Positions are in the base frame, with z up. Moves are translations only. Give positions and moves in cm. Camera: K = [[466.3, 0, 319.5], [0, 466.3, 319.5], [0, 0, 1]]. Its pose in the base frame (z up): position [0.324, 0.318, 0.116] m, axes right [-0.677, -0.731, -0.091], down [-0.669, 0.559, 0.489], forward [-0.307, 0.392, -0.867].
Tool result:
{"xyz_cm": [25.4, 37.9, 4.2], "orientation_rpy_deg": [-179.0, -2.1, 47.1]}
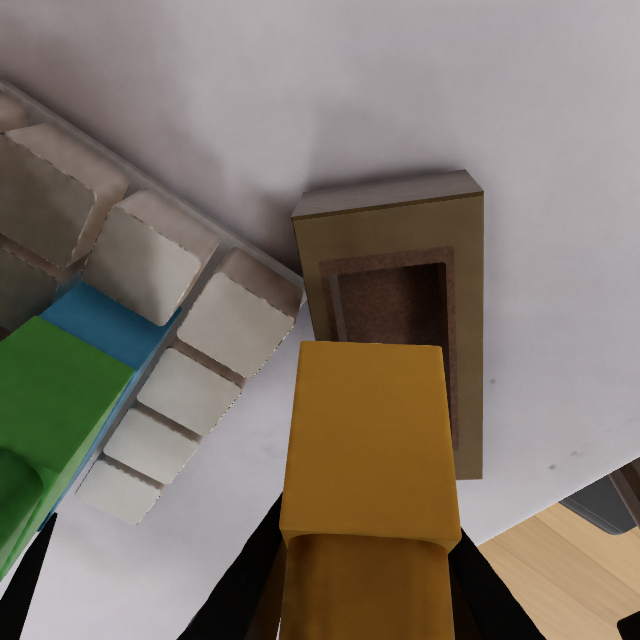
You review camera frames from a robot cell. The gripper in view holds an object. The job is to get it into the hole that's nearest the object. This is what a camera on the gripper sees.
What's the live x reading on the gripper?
25.4 cm
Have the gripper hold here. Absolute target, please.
[25.4, 37.9, 4.2]
